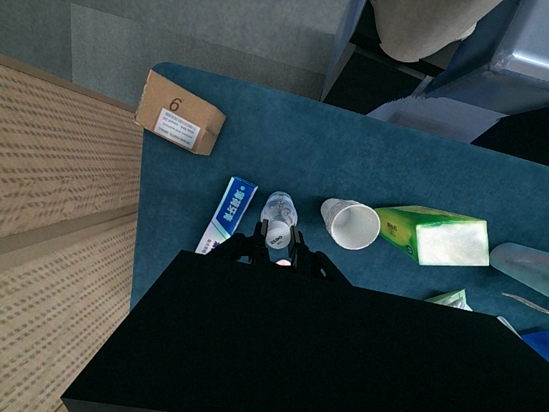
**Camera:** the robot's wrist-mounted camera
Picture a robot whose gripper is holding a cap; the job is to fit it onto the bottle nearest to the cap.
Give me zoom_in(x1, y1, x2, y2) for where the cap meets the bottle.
zoom_in(240, 190, 340, 290)
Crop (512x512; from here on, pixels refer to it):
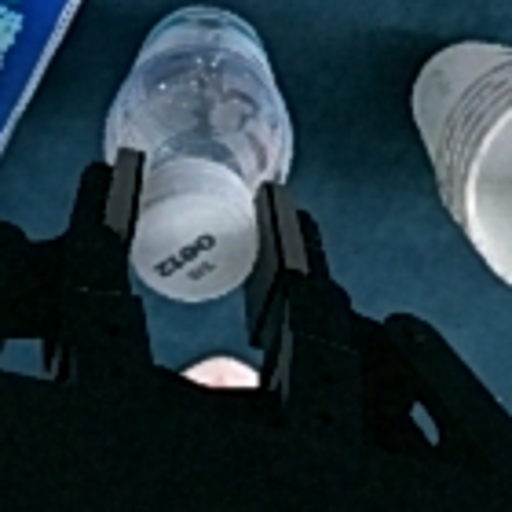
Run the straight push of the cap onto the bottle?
No. Tilt the cap's tail end 10.9° closer to the camera, pivoting on its leading end. Then push it straight on.
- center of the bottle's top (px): (194, 197)
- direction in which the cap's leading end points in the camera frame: [0.02, -0.41, 0.91]
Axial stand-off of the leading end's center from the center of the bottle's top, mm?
Can't tell exactly from this far: roughly 1 to 24 mm. A closer look would help.
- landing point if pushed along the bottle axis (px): (193, 198)
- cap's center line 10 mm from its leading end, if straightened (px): (191, 227)
